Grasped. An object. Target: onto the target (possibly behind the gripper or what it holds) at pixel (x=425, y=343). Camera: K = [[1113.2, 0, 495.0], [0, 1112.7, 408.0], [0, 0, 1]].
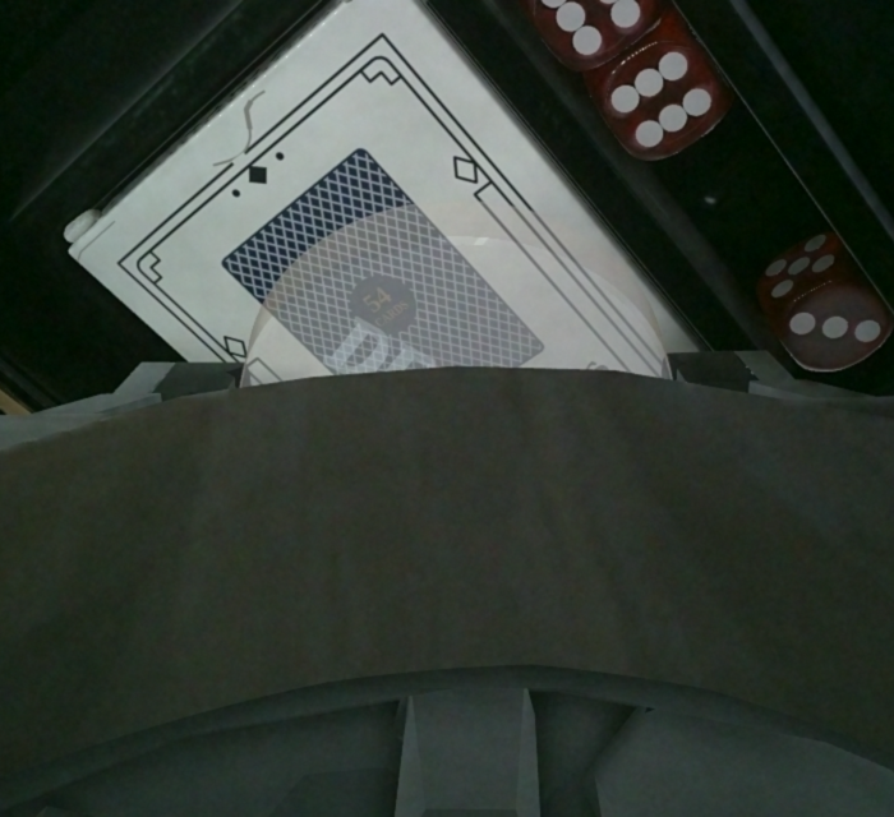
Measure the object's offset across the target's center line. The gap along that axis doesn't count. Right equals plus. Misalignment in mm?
5.8 mm

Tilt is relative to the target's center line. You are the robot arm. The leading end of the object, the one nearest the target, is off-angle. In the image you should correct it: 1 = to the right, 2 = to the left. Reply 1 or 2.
1

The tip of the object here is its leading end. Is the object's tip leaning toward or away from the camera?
It's leaning toward the camera.

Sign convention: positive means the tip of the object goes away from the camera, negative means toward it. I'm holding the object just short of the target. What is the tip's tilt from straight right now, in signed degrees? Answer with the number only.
-4.2

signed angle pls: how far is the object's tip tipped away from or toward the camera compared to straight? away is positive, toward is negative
-4.2°

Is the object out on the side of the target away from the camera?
Yes

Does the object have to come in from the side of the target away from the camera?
Yes
